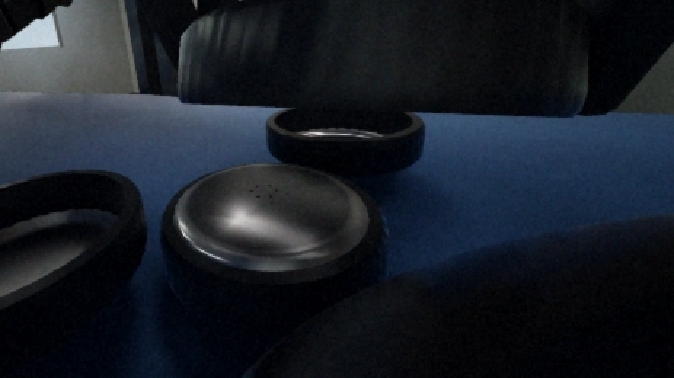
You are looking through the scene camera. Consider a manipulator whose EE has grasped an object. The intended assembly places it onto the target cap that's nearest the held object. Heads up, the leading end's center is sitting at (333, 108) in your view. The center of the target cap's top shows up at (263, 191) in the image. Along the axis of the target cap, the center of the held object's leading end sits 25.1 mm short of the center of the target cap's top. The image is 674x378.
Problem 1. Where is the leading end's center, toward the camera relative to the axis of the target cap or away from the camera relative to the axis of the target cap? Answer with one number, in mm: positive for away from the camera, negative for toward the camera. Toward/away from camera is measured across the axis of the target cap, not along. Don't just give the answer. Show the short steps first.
Leading end at (333, 108), target cap at (263, 191)
Gap along the axis ≈ 25.1 mm
Pushed straight on, it lands at (334, 228)
Its miss has a component of 34.0 px toward the camera
Scale that way ≈ 2.32 px/mm
Offset = 34.0 / 2.32 = 14.7 mm
Answer: -14.7
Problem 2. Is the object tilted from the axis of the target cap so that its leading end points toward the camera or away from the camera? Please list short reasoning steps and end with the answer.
If it were straight, the object would be seen about 76° from end-on
It's seen about 90° from end-on
Its upper end leans 90 - 76 = 14° away from the camera, so its leading end points toward the camera
Answer: toward
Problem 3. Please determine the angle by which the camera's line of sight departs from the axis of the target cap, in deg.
62°
